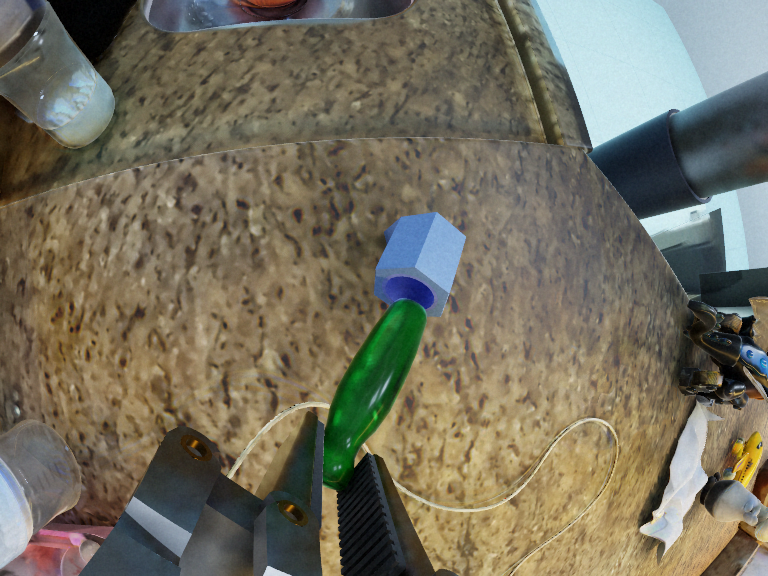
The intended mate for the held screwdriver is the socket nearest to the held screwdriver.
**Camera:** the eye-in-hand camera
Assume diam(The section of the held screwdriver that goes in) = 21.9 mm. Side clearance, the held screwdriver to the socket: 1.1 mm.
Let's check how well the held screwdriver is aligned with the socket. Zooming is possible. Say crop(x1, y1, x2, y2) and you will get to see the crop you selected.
crop(220, 190, 470, 440)
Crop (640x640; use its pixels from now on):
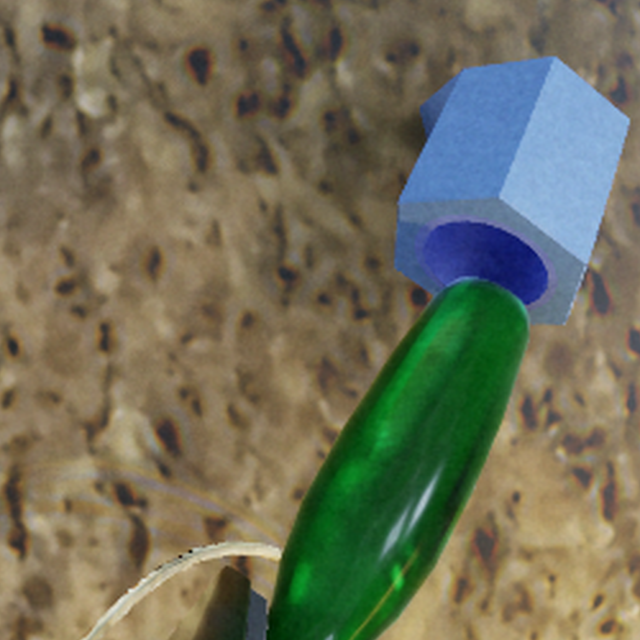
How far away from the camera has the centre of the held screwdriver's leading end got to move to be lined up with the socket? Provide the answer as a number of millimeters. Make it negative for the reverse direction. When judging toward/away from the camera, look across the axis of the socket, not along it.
-0.4
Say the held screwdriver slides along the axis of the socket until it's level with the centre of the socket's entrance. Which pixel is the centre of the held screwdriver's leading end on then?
[501, 273]
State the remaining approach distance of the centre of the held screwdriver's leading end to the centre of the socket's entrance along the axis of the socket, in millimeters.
6.3 mm
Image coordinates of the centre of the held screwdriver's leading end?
[490, 300]
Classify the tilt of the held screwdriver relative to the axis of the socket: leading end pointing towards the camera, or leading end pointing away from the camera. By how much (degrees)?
away, 0.9 degrees
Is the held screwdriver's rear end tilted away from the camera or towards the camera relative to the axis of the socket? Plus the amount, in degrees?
towards, 0.9 degrees
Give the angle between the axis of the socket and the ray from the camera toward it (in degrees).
54.5 degrees
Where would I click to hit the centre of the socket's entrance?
[484, 266]
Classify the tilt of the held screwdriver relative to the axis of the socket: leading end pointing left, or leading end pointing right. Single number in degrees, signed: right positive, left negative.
5.1
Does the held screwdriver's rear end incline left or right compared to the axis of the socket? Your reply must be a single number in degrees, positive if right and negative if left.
-5.1
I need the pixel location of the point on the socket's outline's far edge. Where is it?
[472, 300]
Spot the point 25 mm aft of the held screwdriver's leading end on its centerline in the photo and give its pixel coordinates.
[433, 411]
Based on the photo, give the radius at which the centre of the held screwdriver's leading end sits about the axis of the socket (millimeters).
3.3 mm
